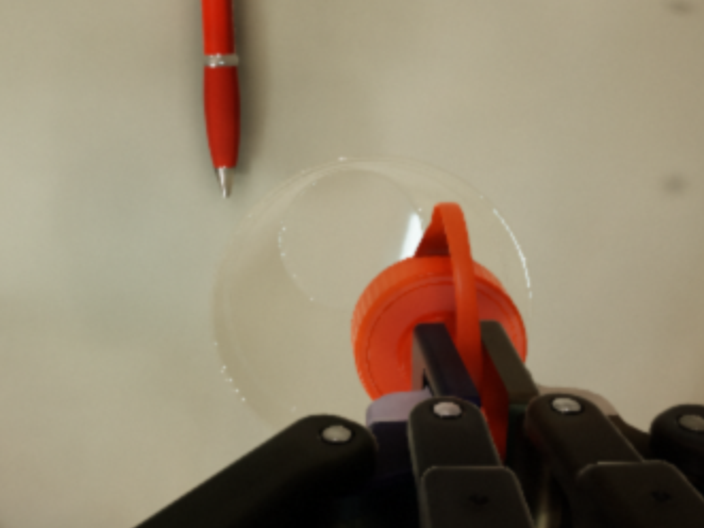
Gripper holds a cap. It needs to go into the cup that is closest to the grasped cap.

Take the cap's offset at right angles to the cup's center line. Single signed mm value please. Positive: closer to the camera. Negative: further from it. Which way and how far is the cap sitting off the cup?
2
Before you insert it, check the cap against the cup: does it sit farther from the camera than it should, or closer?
Closer
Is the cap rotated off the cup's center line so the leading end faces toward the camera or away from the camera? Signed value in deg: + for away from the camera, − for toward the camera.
0
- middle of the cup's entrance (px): [371, 316]
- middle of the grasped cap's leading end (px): [433, 327]
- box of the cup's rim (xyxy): [214, 162, 527, 454]
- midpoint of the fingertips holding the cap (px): [453, 362]
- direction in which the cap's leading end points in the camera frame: [-0.01, -0.29, 0.96]
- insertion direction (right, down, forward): [-0.02, -0.28, 0.96]
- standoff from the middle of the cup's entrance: 25 mm
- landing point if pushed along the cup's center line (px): [418, 294]
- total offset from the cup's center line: 15 mm
